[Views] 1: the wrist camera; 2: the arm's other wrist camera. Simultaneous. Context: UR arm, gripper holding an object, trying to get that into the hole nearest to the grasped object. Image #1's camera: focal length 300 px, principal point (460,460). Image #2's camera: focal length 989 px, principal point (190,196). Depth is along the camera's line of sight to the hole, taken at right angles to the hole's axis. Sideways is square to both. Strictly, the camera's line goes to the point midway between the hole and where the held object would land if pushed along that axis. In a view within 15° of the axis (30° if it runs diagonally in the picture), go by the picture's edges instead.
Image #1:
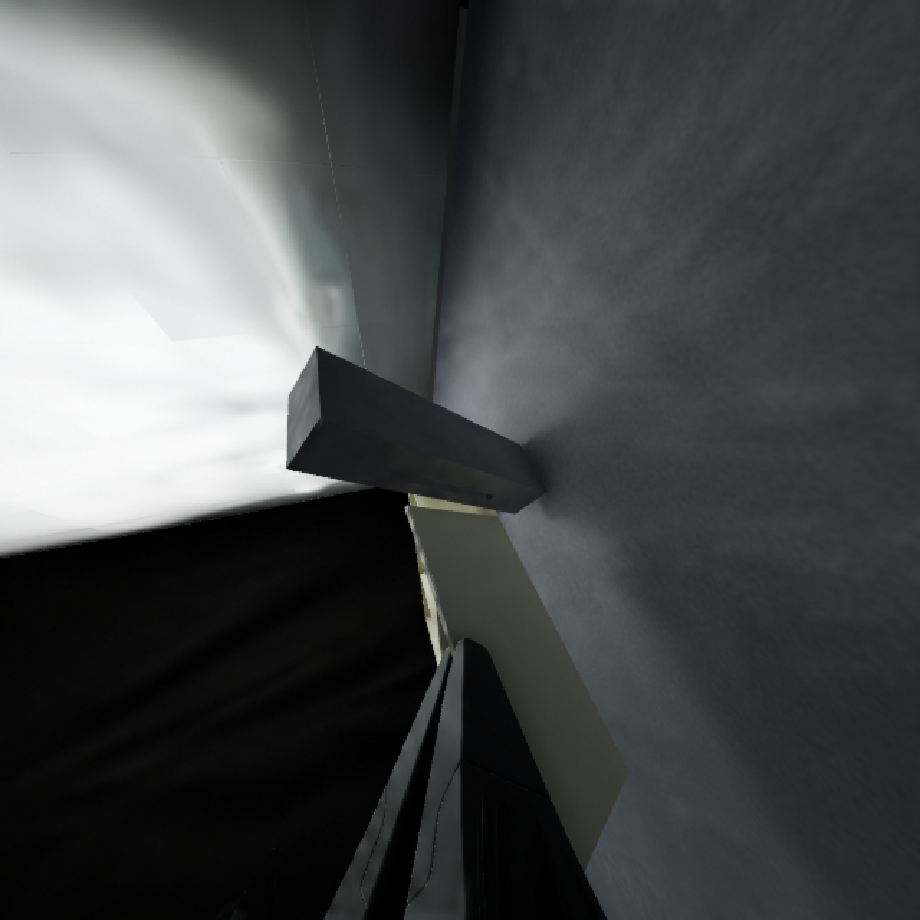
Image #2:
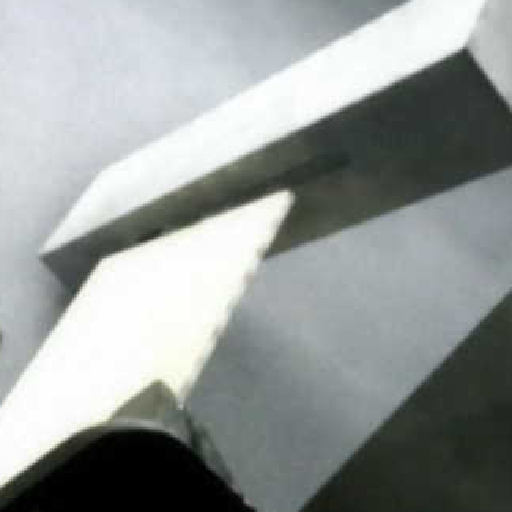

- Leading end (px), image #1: (458,512)
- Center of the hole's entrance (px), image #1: (449,487)
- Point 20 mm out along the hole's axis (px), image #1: (461,523)
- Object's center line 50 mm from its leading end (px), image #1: (503,616)
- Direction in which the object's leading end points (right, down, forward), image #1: [-0.37, -0.75, 0.55]
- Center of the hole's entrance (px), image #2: (233,205)
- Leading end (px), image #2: (189,231)
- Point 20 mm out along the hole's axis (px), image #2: (199,260)
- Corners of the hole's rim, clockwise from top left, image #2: (136,239), (338,146), (351,163), (148,252)
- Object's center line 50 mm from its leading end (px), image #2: (84,399)
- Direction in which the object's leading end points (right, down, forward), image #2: [0.42, -0.66, 0.62]
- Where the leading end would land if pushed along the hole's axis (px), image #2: (209,201)
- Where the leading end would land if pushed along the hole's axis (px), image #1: (451,493)

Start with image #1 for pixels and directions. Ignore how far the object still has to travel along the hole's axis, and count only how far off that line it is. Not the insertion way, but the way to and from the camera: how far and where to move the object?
6.3 mm closer to the camera

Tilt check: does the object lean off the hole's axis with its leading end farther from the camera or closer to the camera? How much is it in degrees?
Closer, 1°

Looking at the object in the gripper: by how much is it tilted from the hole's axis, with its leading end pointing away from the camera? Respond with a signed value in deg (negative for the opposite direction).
-1

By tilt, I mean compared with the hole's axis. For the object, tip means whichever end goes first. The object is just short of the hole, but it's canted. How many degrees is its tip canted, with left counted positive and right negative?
+4°

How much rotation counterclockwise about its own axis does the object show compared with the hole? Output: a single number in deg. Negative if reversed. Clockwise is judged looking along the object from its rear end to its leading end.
-1

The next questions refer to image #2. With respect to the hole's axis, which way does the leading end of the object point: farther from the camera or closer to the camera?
Closer
